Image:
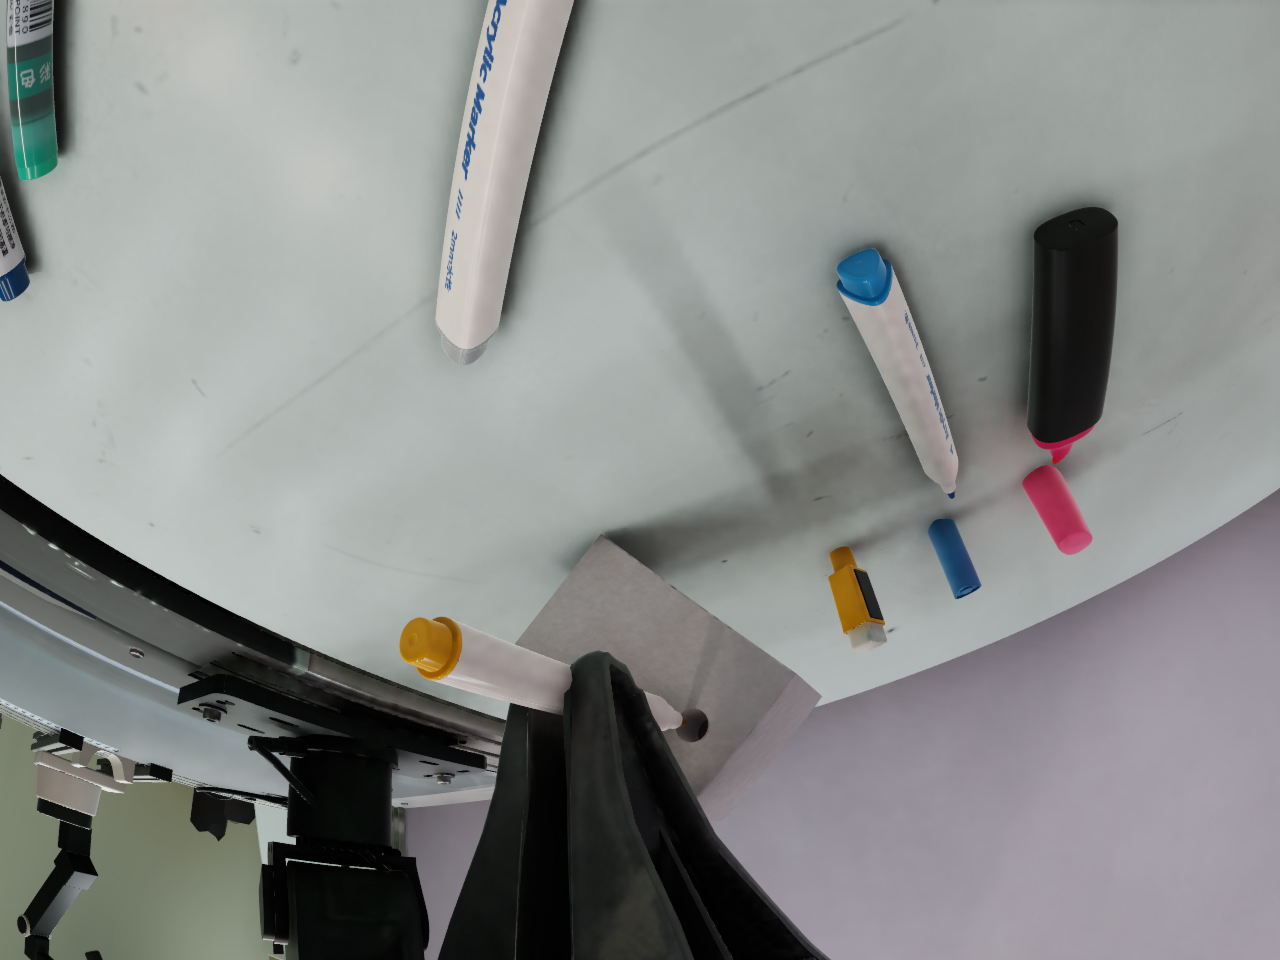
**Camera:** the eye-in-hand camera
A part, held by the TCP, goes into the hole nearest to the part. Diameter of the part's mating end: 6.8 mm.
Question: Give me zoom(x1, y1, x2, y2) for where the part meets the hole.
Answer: zoom(630, 660, 730, 760)
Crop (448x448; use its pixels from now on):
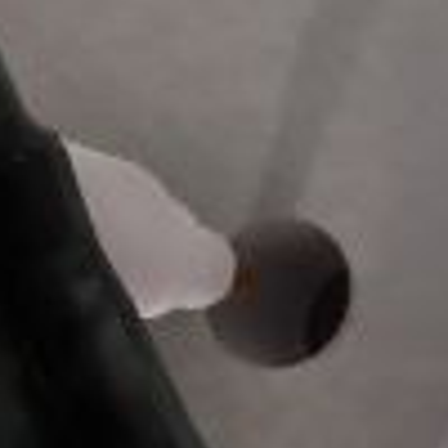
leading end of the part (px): (238, 278)
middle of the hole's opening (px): (276, 292)
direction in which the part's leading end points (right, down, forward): [0.47, 0.45, 0.76]
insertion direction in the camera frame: [0.47, 0.50, 0.73]

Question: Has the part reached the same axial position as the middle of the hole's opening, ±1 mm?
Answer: yes
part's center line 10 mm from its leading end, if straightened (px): (162, 249)
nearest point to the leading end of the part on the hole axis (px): (272, 290)
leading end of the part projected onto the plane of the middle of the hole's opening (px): (243, 279)

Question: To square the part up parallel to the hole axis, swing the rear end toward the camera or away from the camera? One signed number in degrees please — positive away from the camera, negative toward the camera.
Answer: 2

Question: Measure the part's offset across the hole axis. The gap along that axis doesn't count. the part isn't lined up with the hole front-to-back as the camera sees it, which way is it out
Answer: back, away from the camera

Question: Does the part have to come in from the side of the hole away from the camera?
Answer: Yes

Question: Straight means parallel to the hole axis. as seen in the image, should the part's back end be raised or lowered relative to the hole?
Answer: it should be raised.

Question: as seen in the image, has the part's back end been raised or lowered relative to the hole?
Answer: it's been lowered.
